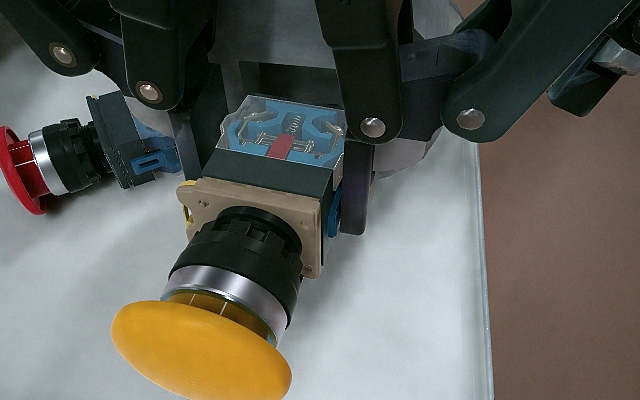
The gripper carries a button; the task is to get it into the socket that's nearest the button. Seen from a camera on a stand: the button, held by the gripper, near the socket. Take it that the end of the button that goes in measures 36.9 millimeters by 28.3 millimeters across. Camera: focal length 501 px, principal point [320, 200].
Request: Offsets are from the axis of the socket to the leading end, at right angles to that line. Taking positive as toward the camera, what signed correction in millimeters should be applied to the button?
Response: +3 mm
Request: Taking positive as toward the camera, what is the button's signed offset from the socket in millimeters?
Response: -3 mm
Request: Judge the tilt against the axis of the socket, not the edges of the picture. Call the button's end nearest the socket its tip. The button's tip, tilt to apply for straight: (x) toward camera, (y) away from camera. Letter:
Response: x
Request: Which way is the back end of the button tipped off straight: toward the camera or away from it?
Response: The back end is tipped toward the camera.
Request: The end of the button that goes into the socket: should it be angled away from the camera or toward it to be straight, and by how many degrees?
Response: Toward the camera, 6.5°
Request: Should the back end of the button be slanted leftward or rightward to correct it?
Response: It should be slanted rightward.
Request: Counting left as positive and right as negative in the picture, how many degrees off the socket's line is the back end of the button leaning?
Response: 8.0°
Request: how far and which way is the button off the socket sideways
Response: 1 mm right
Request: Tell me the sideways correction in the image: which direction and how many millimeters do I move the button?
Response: Left, 1 mm
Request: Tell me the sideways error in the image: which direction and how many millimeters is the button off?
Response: Right, 1 mm
